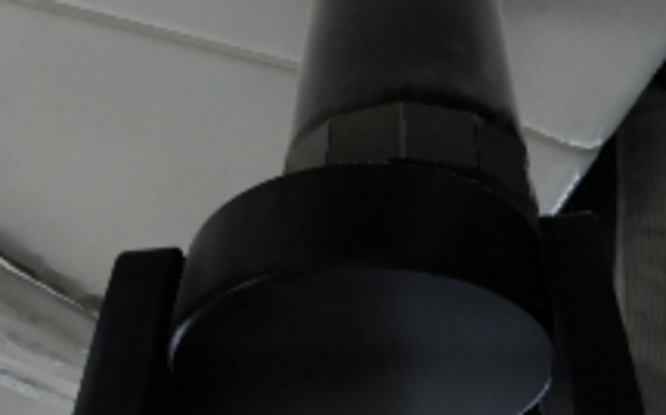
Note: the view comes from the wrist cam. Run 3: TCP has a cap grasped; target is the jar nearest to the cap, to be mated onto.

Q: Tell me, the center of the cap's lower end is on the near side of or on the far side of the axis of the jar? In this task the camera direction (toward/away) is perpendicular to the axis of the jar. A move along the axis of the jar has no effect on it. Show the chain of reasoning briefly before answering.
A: Leading end at x=369, y=280, jar at x=408, y=253
Gap along the axis ≈ 9.7 mm
Pushed straight on, it lands at x=371, y=221
Its miss has a component of 32.9 px to the near side
Scale that way ≈ 4.51 px/mm
Offset = 32.9 / 4.51 = 7.3 mm
Final answer: Near side
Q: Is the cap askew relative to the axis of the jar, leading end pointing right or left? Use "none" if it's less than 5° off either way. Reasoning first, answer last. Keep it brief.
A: Leading end at x=369, y=280
10 mm back along its center line: x=368, y=353
If it were straight, that would be at x=366, y=352
The difference has a component of 1.2 px right
At about 8.53 px/mm, that's 1.2 / 8.53 = 0.1 mm
Its back end leans asin(0.1 / 10) = 1° that way, so its leading end points left
Final answer: none
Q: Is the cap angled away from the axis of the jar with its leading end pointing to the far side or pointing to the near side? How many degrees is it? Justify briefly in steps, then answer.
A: If it were straight, the cap would be seen about 55° from end-on
It's seen about 56° from end-on
Its back end leans 56 - 55 = 1° to the far side, so its leading end points to the near side
Final answer: Near side, 1°
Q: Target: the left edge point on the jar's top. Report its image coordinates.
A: x=267, y=254
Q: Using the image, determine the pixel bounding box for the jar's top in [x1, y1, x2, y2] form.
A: [270, 157, 543, 330]
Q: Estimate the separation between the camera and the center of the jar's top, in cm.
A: 11.3 cm
